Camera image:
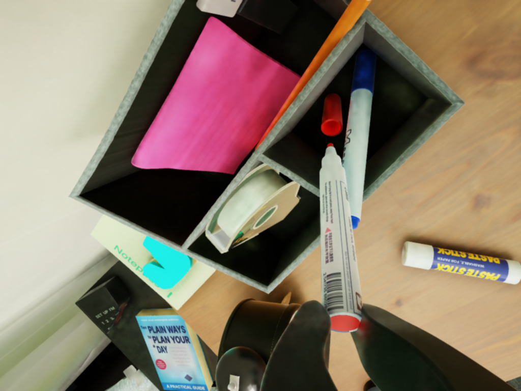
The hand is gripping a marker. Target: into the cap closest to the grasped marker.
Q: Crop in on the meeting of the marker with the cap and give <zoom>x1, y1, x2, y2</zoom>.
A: <zoom>300, 100, 400, 200</zoom>
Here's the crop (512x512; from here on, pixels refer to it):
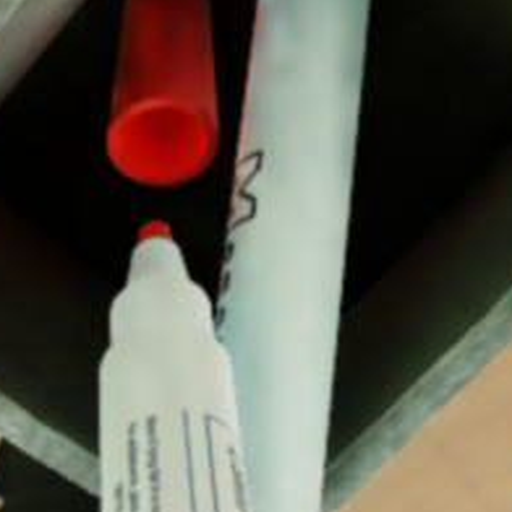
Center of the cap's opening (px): (162, 143)
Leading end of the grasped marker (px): (154, 230)
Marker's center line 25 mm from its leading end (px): (163, 350)
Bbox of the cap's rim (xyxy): [117, 106, 206, 177]
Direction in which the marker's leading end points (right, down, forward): [0.11, -0.68, 0.72]
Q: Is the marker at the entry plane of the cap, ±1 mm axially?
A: No
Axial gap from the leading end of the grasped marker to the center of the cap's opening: 23 mm
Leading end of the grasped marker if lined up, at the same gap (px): (158, 250)
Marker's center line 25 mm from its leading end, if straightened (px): (149, 364)
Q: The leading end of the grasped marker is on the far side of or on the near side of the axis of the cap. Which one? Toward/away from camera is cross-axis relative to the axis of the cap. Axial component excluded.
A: Near side
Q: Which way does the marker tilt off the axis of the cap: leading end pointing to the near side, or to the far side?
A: Far side
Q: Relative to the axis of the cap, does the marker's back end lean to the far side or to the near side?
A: Near side
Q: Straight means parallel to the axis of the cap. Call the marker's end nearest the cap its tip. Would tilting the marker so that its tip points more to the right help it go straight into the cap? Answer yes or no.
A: yes
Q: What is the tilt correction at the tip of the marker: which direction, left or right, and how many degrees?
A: Right, 3.5°
